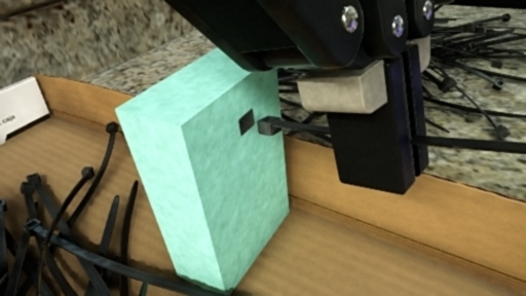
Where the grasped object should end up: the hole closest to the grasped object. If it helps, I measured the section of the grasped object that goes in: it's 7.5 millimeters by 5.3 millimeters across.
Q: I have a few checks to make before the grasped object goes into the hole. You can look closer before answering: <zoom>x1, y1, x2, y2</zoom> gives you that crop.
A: <zoom>180, 60, 330, 210</zoom>
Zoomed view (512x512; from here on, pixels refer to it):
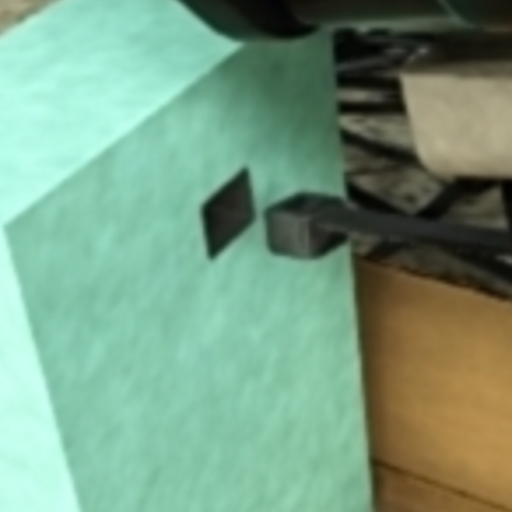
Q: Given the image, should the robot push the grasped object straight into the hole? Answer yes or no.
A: No. Tilt the grasped object's rear end 4° toward the bottom of the picture and 14° away from the viewer, pivoting on its leading end. Roll it 9° anticlockwise, as seen from its rear end. Move the grasped object 2 mm away from the viewer. Then slide it straight in.
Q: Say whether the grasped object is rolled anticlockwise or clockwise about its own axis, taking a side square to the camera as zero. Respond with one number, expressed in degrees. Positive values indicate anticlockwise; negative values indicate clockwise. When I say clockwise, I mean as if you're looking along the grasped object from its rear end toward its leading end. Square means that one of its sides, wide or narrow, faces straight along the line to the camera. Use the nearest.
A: +24
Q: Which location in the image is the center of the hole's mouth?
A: (228, 213)
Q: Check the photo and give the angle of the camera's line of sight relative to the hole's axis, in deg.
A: 59°
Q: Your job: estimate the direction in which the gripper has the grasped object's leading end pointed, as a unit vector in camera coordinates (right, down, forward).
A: [-0.73, -0.14, 0.67]
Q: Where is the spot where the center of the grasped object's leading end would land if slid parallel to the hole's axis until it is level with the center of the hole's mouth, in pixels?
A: (220, 206)
